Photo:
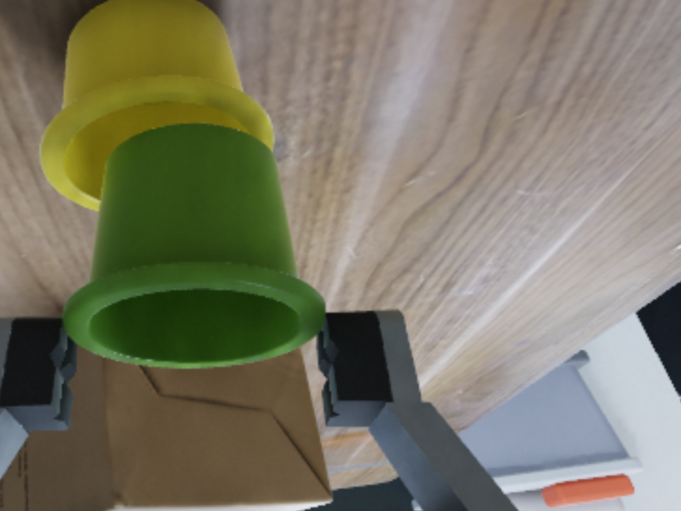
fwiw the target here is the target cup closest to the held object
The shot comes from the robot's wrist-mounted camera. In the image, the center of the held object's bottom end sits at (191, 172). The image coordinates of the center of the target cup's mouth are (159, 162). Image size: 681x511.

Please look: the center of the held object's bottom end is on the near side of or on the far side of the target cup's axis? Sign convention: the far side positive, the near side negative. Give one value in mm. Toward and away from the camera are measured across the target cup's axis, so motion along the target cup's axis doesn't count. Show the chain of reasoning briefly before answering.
Leading end at (191, 172), target cup at (159, 162)
Gap along the axis ≈ 5.6 mm
Pushed straight in, it lands at (188, 152)
Its miss has a component of 6.4 px to the near side
Scale that way ≈ 2.36 px/mm
Offset = 6.4 / 2.36 = 2.7 mm
Final answer: -2.7
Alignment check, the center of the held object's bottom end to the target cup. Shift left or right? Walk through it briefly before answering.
Leading end at (191, 172), target cup at (159, 162)
Gap along the axis ≈ 5.6 mm
Pushed straight in, it lands at (188, 152)
Its miss has a component of 29.9 px right
Scale that way ≈ 4.28 px/mm
Offset = 29.9 / 4.28 = 7.0 mm
Final answer: Left
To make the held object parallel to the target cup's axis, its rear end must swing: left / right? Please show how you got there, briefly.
Leading end at (191, 172)
30 mm back along its center line: (194, 299)
If it were straight, that would be at (208, 299)
The difference has a component of 14.0 px left
At about 4.98 px/mm, that's 14.0 / 4.98 = 2.8 mm
Its rear end leans asin(2.8 / 30) = 5° that way, so its leading end points right
Final answer: Right
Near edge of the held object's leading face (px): (187, 121)
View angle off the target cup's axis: 57°
